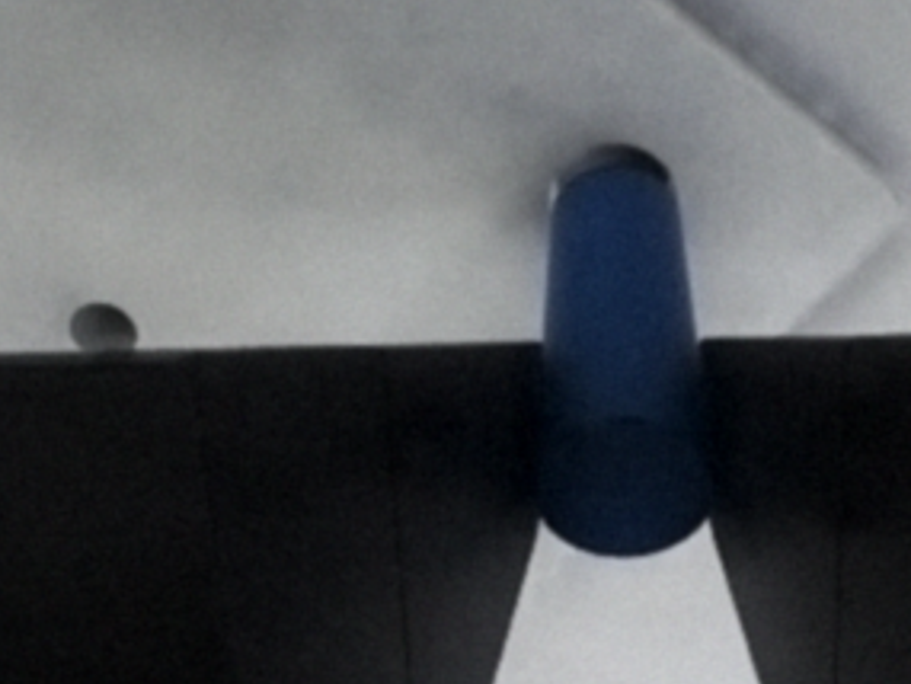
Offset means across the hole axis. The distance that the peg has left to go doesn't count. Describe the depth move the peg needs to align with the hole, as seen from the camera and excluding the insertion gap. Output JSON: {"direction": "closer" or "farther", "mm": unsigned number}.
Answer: {"direction": "farther", "mm": 2}
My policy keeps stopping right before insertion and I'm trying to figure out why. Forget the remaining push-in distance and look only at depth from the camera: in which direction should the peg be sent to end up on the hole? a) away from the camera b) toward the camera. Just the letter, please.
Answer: a
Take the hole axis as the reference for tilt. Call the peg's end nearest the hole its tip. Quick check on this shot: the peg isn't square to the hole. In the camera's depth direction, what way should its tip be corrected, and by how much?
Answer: Away from the camera, 3.7°
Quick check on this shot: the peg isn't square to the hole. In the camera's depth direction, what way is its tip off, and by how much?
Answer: Toward the camera, 3.7°
